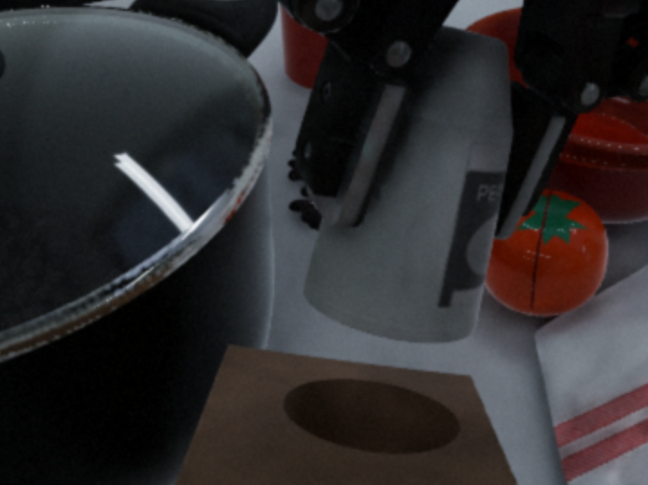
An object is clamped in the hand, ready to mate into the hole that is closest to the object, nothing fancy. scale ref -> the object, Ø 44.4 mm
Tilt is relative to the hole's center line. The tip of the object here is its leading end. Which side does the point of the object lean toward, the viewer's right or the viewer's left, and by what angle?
The viewer's left, 4°
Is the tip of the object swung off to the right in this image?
No.
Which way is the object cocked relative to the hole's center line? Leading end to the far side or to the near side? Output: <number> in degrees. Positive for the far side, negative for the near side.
3
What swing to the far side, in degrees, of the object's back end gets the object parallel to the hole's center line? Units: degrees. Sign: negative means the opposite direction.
3
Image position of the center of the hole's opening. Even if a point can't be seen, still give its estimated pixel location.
(371, 413)
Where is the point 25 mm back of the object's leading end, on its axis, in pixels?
(411, 213)
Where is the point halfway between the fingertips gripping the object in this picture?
(404, 220)
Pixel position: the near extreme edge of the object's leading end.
(384, 338)
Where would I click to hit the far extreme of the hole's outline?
(377, 382)
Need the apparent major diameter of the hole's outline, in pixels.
179
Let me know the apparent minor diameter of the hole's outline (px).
70
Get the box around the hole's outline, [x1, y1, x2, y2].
[283, 379, 459, 453]
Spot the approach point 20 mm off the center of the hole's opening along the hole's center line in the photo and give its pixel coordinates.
(383, 342)
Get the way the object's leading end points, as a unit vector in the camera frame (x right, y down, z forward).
[-0.20, 0.96, 0.17]
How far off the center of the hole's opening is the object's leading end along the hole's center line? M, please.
0.0294 m
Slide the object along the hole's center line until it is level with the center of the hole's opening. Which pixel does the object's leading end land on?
(371, 412)
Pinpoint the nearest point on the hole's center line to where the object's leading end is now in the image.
(389, 307)
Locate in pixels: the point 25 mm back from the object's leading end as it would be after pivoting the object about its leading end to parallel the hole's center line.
(405, 210)
